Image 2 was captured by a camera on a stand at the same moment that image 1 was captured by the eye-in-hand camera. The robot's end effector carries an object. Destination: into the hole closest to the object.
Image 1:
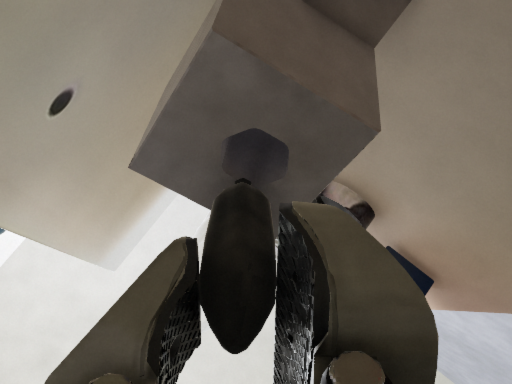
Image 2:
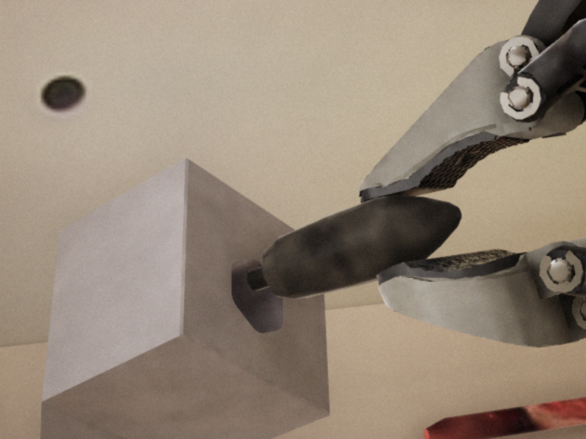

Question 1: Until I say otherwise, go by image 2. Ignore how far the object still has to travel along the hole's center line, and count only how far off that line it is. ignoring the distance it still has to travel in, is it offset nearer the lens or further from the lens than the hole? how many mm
nearer the lens, 6 mm

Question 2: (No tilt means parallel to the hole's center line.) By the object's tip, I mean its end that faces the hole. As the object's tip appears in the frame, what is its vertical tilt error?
Tip tilted up

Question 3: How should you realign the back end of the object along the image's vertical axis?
Tilt it up

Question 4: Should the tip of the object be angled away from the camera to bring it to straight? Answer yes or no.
yes

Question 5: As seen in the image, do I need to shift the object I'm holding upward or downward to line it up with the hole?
downward

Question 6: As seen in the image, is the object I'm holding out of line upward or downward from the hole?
upward

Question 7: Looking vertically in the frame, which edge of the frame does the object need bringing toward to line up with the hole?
The bottom edge
